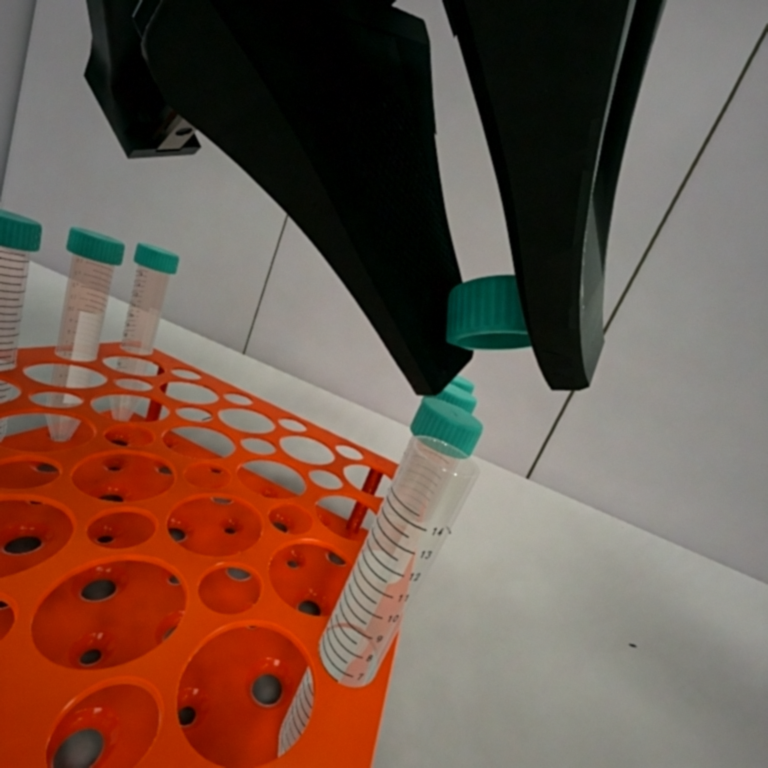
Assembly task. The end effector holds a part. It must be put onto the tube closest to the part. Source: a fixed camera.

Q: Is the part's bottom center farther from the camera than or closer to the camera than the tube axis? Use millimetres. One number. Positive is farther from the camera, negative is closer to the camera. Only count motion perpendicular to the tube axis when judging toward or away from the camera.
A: 0.1
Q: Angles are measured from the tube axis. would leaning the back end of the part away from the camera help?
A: no
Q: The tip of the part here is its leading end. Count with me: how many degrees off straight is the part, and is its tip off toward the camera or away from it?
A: 14 degrees, toward the camera.
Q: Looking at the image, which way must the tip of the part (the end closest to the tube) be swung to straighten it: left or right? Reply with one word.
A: left
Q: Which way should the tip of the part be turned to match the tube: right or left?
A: Left
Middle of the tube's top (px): (445, 454)
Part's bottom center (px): (498, 342)
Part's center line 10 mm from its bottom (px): (499, 295)
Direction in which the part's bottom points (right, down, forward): [-0.04, 1.00, -0.08]
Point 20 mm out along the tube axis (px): (483, 374)
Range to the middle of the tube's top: 8.5 cm
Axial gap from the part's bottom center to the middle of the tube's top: 27.3 mm
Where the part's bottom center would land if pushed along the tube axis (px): (445, 454)
